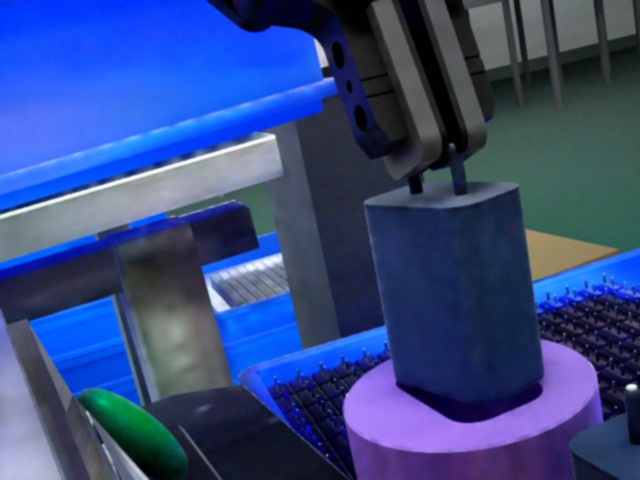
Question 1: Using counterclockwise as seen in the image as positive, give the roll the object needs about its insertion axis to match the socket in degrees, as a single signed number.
-14
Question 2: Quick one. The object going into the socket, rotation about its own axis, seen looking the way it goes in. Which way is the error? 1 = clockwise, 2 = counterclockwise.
2
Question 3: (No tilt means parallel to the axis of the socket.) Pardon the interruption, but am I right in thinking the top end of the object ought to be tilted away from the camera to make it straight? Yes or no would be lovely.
No
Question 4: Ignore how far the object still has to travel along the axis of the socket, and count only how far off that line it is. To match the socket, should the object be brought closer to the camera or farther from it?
Closer
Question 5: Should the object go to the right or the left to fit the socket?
It should go to the left.
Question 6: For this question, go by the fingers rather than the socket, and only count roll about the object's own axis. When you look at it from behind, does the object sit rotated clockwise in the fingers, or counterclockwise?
counterclockwise
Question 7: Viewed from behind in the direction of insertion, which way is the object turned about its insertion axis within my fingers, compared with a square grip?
Anticlockwise
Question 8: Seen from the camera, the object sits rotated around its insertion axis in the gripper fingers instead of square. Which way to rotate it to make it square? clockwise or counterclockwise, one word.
clockwise
